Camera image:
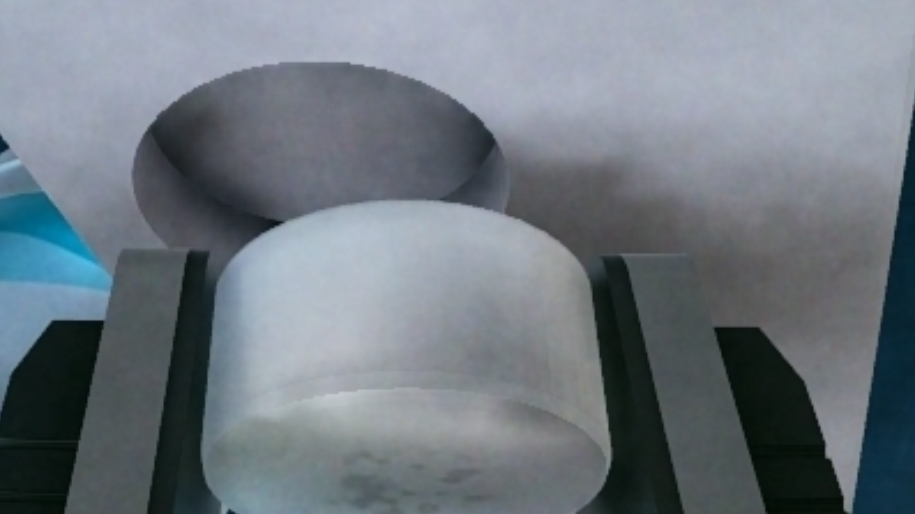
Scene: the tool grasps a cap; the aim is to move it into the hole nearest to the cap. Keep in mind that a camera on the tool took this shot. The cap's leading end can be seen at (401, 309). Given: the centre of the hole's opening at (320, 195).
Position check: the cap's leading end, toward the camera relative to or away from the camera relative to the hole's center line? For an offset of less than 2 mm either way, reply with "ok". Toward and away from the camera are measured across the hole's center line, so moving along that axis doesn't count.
ok
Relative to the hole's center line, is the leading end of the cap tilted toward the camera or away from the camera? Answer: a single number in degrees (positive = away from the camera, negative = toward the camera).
-2.0
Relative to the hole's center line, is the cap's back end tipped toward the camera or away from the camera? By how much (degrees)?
away, 2.0 degrees
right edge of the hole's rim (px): (508, 197)
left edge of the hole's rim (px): (133, 193)
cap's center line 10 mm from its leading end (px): (403, 423)
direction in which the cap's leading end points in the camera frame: [0.02, -0.82, 0.57]
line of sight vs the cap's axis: 58.8 degrees
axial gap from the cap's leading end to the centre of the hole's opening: 11.6 mm
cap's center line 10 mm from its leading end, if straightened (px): (403, 421)
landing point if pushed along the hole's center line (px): (400, 196)
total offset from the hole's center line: 6.9 mm
